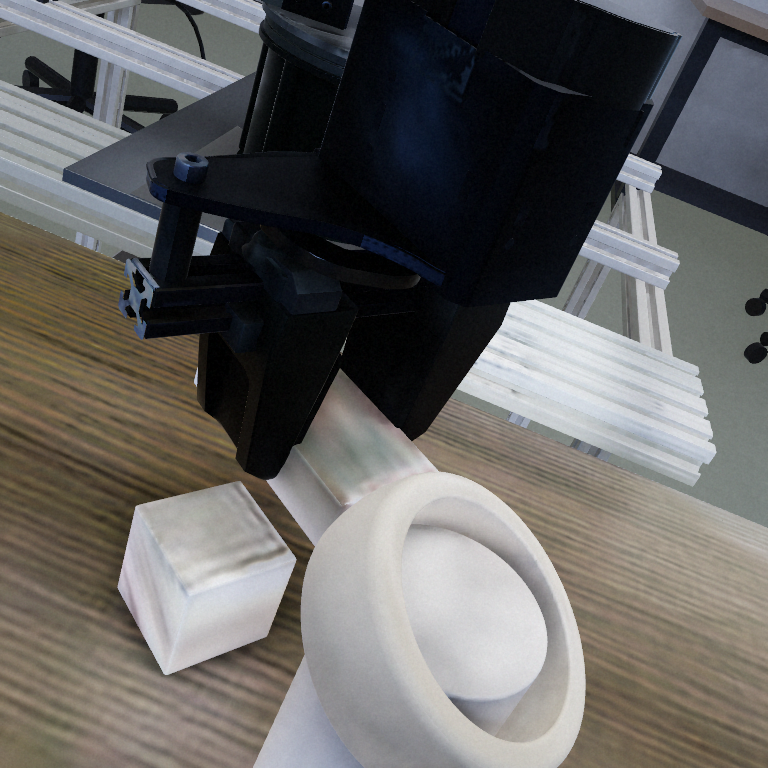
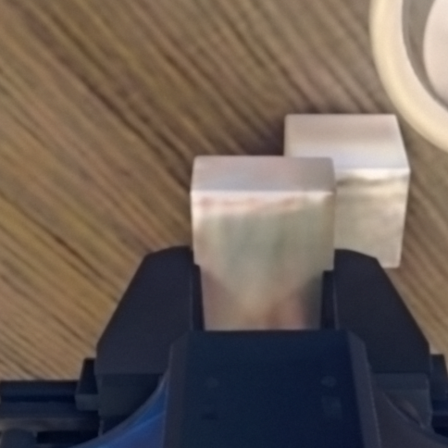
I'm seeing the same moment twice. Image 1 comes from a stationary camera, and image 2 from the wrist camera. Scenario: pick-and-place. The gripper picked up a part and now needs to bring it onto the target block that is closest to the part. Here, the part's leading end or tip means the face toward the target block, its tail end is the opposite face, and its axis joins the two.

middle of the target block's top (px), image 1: (217,531)
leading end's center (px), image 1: (303,451)
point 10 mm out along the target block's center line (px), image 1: (226,500)
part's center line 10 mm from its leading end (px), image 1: (314,419)
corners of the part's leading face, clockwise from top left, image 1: (192,382), (289,369), (422,525), (320,557)
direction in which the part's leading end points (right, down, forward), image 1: [-0.32, 0.78, 0.53]
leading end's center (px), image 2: (263,272)
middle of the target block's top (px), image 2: (346,221)
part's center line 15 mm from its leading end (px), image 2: (263,312)
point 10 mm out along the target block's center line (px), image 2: (349,244)
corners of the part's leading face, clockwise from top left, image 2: (194,154), (333,155), (321,371), (204,371)
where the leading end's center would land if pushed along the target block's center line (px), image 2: (263,229)
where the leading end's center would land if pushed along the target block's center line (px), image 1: (284,505)
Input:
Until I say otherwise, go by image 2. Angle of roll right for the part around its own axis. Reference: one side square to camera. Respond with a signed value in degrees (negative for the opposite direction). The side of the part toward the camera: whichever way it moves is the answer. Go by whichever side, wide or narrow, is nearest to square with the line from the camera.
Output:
0.5
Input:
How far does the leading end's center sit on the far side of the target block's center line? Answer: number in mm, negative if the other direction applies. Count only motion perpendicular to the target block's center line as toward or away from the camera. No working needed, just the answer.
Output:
0.5
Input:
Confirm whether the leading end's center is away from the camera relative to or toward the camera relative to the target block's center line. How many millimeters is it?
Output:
away, 0.5 mm
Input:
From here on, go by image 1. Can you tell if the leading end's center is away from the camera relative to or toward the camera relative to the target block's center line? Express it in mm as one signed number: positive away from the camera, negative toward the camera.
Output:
15.2
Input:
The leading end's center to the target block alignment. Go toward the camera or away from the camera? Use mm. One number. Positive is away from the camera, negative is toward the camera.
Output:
-15.2
